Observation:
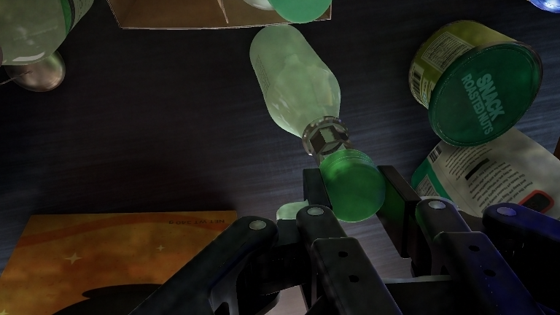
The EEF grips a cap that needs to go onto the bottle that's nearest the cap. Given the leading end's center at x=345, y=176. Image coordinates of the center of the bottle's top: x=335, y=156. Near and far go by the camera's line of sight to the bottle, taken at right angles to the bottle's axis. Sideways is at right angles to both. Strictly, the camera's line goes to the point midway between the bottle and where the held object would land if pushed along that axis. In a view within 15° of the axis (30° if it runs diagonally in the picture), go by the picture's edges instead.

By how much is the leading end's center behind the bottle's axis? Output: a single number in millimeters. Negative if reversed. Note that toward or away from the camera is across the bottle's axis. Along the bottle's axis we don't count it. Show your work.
Leading end at x=345, y=176, bottle at x=335, y=156
Gap along the axis ≈ 30.8 mm
Pushed straight on, it lands at x=325, y=139
Its miss has a component of 19.9 px toward the viewer
Scale that way ≈ 1.6 px/mm
Offset = 19.9 / 1.6 = 12.4 mm
Answer: -12.4

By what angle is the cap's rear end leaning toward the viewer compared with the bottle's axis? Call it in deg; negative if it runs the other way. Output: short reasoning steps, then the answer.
If it were straight, the cap would be seen about 41° from end-on
It's seen about 26° from end-on
Its rear end leans 41 - 26 = 15° toward the viewer, so its leading end points away from the viewer
Answer: 15

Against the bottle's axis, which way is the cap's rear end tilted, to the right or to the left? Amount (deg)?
0°

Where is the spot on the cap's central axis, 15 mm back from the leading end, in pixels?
x=353, y=191

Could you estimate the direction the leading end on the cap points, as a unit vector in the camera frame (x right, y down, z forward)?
[-0.06, -0.35, 0.93]

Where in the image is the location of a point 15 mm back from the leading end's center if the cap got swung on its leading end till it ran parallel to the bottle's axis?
x=357, y=198
